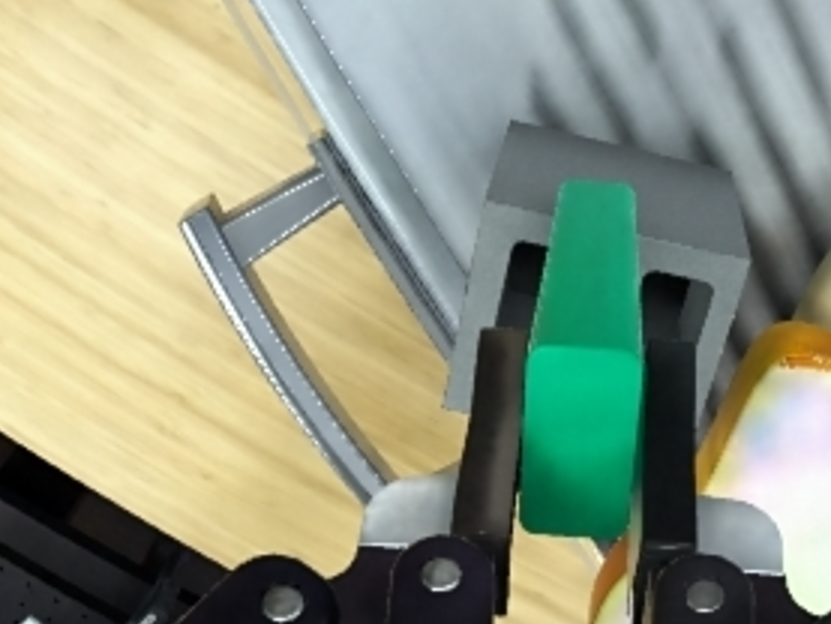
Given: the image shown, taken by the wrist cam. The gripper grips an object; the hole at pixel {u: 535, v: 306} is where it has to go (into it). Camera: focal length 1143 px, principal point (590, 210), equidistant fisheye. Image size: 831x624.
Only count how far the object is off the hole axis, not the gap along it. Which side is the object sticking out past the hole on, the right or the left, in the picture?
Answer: right
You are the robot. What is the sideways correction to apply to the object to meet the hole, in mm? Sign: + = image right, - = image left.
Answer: -10.5 mm
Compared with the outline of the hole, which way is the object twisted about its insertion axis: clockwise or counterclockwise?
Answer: It's twisted counterclockwise.
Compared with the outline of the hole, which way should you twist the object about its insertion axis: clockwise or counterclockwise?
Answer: Twist it clockwise.
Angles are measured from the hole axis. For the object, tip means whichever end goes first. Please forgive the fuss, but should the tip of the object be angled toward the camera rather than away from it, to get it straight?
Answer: Yes
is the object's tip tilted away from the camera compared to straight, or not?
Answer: yes
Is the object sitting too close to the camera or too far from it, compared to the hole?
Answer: Too close
